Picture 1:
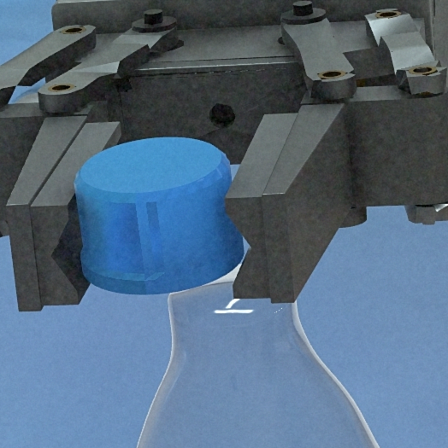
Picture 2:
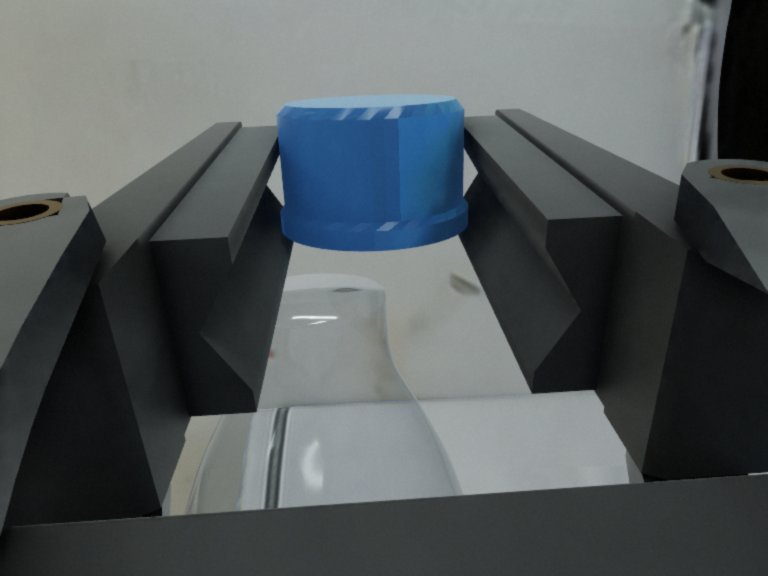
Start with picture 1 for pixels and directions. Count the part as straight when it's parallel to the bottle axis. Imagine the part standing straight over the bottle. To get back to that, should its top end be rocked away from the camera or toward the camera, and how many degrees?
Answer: Toward the camera, 3 degrees.
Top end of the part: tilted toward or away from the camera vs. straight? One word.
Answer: away
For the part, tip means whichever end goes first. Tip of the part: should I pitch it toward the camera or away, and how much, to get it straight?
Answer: Away, 3°
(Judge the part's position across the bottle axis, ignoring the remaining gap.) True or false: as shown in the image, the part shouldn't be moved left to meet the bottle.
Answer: True
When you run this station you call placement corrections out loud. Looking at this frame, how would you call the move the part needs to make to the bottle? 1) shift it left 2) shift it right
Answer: 2
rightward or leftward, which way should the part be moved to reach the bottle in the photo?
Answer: rightward
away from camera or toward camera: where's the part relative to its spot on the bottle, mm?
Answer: toward camera, 2.6 mm
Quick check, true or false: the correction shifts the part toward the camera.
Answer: False
